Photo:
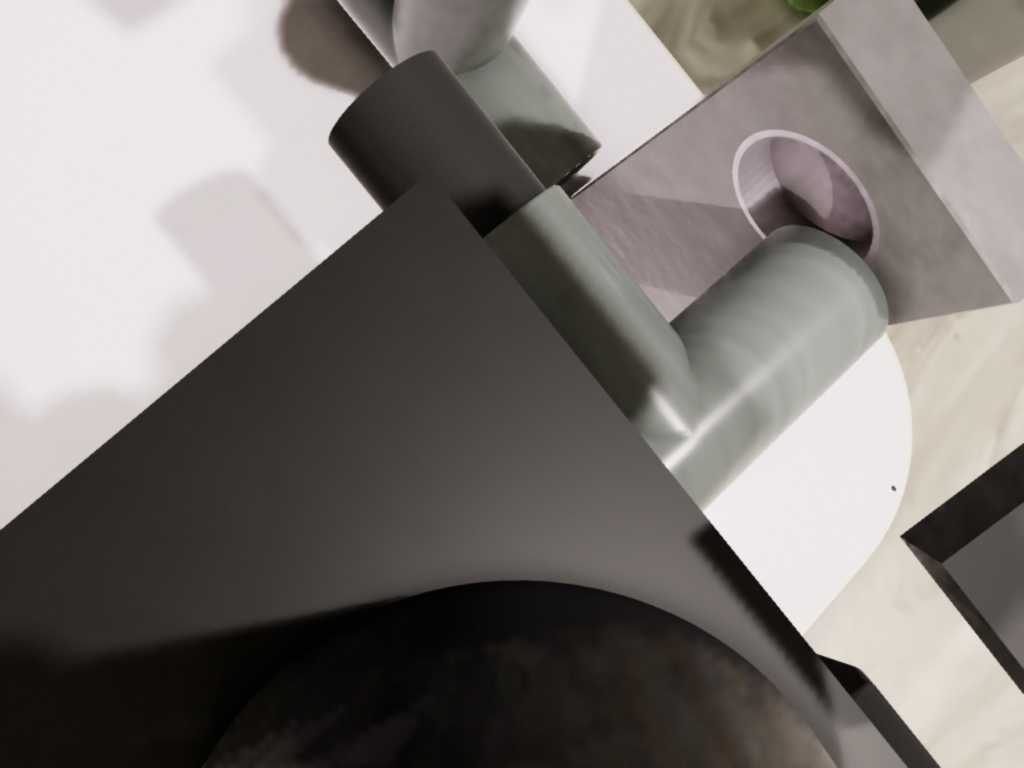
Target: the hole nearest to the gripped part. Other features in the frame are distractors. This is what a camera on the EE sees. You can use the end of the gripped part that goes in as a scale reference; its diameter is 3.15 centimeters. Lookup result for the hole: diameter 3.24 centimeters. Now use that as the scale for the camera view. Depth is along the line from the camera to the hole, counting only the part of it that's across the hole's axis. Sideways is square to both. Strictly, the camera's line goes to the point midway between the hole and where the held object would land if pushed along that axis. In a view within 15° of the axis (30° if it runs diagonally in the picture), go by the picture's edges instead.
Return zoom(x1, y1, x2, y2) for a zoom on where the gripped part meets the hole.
zoom(534, 10, 1024, 500)
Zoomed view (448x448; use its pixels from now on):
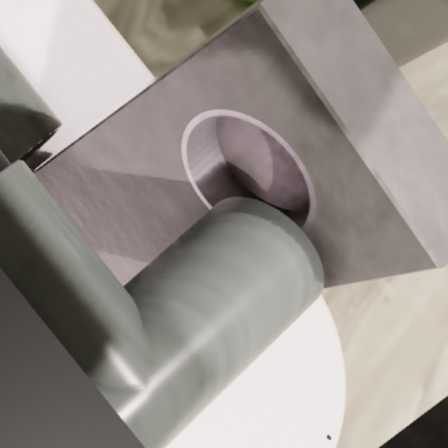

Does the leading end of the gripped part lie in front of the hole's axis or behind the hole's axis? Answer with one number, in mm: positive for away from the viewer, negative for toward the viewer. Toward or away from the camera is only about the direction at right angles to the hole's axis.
+10.8

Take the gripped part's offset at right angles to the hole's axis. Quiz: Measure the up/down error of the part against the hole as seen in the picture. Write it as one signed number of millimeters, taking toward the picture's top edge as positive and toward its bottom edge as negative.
-15.1 mm

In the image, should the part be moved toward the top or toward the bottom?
Top

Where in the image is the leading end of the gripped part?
(265, 252)

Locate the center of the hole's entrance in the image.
(244, 179)

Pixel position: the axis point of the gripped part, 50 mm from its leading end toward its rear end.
(116, 390)

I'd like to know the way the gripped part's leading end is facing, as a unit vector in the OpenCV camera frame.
[0.73, -0.63, 0.26]

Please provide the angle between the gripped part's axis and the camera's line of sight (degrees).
56.2°

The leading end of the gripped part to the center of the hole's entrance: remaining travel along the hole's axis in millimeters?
2.3 mm

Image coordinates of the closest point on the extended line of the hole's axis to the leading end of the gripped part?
(238, 185)

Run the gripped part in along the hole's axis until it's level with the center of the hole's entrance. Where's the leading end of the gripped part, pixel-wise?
(271, 246)
